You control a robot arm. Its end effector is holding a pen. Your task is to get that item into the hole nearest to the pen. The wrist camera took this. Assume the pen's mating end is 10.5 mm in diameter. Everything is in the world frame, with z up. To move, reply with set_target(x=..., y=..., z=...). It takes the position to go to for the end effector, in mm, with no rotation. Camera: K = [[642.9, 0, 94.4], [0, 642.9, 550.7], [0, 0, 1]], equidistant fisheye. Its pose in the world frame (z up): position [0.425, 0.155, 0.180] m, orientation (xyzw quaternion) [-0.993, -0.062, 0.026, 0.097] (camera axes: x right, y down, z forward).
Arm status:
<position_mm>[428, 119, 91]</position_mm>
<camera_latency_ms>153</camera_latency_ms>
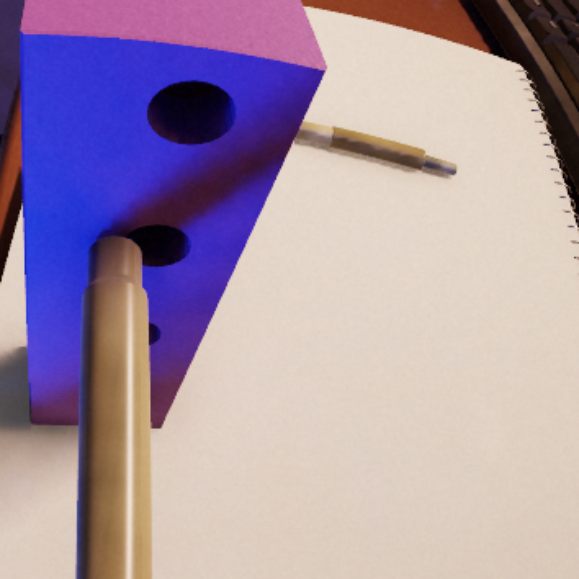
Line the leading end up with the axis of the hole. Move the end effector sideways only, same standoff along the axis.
set_target(x=435, y=120, z=91)

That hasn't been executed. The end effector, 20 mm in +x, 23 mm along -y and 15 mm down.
set_target(x=448, y=96, z=76)
